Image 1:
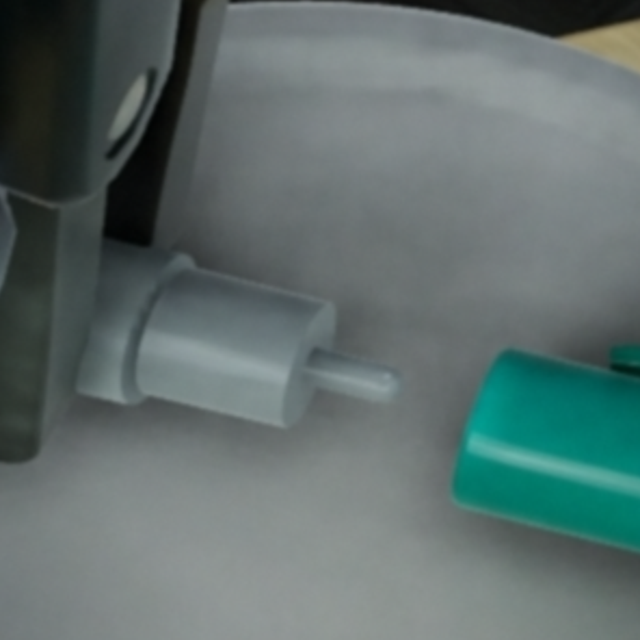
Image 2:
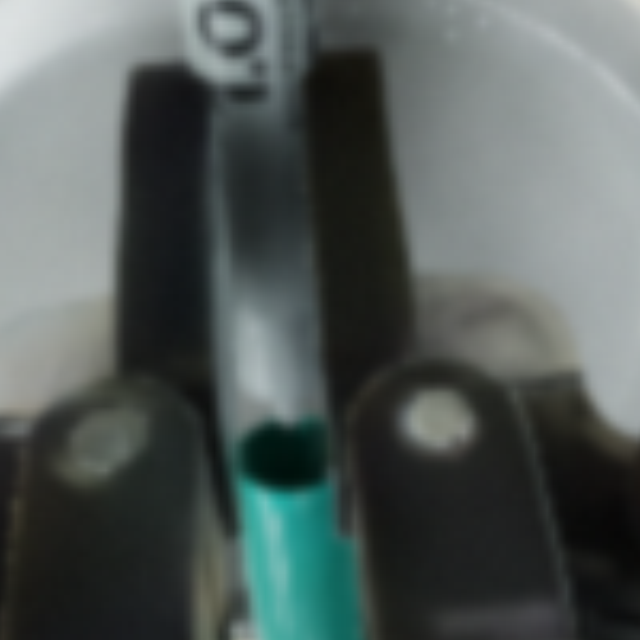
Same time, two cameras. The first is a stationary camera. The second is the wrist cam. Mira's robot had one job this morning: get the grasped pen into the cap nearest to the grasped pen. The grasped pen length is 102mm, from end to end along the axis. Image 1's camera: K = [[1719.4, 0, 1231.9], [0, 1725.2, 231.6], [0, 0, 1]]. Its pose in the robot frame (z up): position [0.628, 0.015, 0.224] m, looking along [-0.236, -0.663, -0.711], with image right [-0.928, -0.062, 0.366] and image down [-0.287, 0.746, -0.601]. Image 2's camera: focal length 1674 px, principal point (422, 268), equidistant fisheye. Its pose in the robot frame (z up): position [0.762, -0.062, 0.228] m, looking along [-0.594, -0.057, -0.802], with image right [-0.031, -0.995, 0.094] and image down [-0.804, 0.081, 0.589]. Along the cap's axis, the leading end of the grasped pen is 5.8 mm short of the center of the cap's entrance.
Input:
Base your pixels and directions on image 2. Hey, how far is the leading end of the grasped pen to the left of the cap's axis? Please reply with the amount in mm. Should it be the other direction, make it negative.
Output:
-0.3
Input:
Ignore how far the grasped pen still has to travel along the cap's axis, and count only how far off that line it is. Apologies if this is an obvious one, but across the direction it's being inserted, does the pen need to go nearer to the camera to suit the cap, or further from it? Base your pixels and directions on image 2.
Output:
further
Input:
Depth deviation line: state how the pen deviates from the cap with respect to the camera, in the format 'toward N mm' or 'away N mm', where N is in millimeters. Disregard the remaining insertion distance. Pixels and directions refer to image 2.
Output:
toward 1.8 mm
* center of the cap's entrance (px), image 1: (480, 424)
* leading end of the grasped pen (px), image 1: (403, 388)
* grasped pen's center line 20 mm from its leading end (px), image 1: (113, 316)
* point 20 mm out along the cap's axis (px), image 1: (198, 354)
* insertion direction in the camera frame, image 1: [0.93, 0.28, 0.23]
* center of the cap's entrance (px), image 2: (291, 453)
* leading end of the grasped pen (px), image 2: (291, 421)
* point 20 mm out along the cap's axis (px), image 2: (275, 296)
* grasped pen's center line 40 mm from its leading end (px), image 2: (255, 67)
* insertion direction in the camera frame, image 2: [0.03, 0.81, 0.59]
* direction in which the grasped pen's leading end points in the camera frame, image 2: [0.03, 0.81, 0.58]
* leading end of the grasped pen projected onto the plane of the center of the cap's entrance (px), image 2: (295, 464)
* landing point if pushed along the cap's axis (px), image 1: (482, 408)
